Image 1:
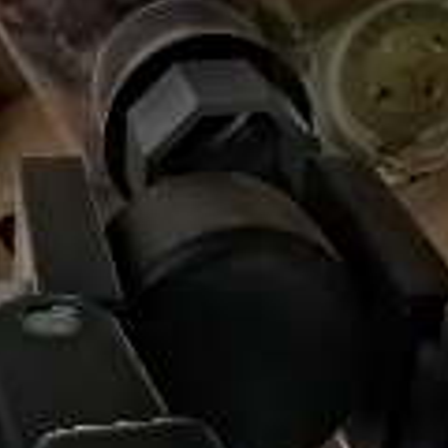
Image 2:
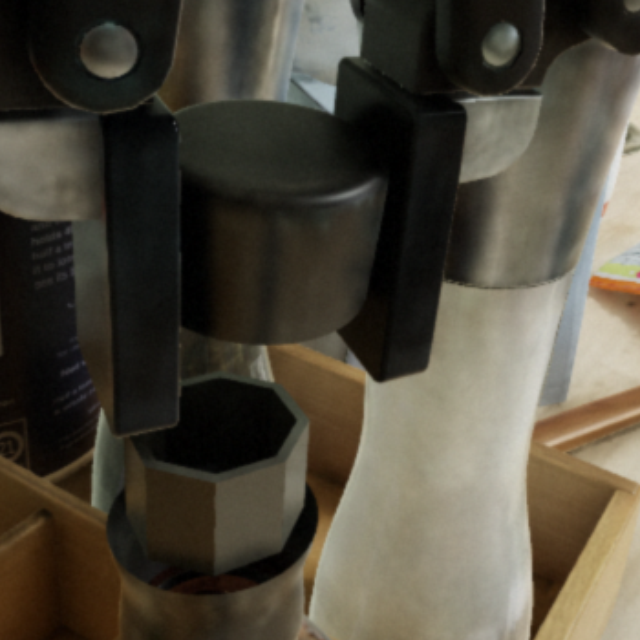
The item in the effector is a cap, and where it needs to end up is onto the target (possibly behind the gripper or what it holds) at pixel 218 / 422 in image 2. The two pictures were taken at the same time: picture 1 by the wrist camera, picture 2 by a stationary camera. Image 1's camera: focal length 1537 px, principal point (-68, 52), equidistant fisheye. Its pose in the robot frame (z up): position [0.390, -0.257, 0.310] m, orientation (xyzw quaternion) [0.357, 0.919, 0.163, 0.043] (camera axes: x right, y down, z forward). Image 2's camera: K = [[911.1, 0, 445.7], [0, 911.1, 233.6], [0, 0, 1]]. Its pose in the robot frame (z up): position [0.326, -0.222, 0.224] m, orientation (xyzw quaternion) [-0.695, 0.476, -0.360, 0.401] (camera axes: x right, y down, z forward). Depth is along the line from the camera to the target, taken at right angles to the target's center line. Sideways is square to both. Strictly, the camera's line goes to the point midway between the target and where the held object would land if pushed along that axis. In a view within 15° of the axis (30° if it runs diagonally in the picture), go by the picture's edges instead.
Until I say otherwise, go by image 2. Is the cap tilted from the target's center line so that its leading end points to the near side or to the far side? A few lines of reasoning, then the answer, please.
Leading end at (259, 279)
10 mm back along its center line: (265, 208)
If it were straight, that would be at (261, 204)
The difference has a component of 2.9 px to the near side
At about 3.46 px/mm, that's 2.9 / 3.46 = 0.8 mm
Its back end leans asin(0.8 / 10) = 5° that way, so its leading end points to the far side
Final answer: far side

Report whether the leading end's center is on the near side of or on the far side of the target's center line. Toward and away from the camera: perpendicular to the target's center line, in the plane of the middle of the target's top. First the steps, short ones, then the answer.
Image 2: leading end at (259, 279), target at (218, 422)
Image 1: leading end at (204, 290), target at (233, 186)
Let g be the gap along the axis, d the offset away from image 2's camera, and s the offset to the right in image 2
s ≈ 4.4 mm
In image 2 it looks 17.0 mm out along the axis: 0.8 g + 0.6 d - 0.01 s = 17.0
In image 1 it looks -7.8 mm across the axis (right is positive): -0.76 d - 0.65 s = -7.8
Solving: g = 16.4 mm, d = 6.5 mm
Final answer: far side

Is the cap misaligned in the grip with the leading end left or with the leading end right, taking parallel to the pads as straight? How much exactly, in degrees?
0°

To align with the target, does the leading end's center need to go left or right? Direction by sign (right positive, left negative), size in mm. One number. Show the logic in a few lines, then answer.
Leading end at (259, 279), target at (218, 422)
Gap along the axis ≈ 16.6 mm
Pushed straight on, it lands at (255, 391)
Its miss has a component of 36.0 px right
Scale that way ≈ 8.09 px/mm
Offset = 36.0 / 8.09 = 4.4 mm
Final answer: -4.4

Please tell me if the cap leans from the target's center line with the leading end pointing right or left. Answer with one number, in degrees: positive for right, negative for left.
-2
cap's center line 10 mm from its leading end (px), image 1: (223, 329)
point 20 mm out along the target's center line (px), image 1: (274, 265)
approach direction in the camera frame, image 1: [-0.04, -0.33, 0.94]
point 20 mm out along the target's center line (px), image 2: (220, 279)
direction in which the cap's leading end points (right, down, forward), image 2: [-0.17, 0.86, 0.48]
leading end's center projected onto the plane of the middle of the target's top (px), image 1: (176, 222)

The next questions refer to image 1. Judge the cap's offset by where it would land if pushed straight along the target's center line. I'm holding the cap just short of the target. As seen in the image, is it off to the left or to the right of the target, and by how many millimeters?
To the left, 7.7 mm

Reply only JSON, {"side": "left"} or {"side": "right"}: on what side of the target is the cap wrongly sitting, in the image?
{"side": "left"}

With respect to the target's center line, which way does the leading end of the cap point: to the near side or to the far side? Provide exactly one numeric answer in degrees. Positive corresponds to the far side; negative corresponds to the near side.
5

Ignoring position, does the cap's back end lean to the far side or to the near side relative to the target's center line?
near side
